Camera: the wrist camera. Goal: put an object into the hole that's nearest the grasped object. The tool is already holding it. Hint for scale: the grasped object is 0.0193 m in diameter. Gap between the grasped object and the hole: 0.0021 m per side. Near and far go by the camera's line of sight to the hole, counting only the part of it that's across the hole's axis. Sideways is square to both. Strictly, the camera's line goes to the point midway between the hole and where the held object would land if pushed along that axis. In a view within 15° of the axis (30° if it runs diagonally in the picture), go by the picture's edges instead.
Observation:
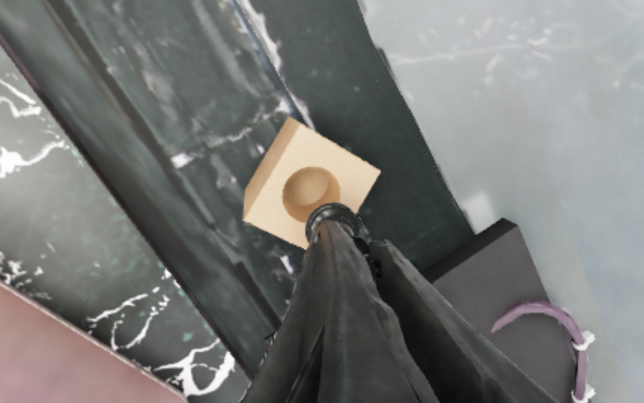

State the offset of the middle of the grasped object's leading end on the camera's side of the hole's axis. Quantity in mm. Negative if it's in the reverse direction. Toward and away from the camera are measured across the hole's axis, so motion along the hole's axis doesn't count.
-8.4
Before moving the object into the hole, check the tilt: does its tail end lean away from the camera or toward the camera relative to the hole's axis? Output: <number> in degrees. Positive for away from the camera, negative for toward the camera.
1
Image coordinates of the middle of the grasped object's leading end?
(331, 227)
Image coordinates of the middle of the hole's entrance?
(311, 195)
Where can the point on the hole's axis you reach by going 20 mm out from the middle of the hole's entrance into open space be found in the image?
(320, 210)
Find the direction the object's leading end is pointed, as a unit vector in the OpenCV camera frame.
[-0.27, -0.17, 0.95]
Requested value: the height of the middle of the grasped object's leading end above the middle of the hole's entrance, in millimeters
17.7
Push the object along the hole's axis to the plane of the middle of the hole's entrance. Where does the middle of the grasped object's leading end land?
(322, 212)
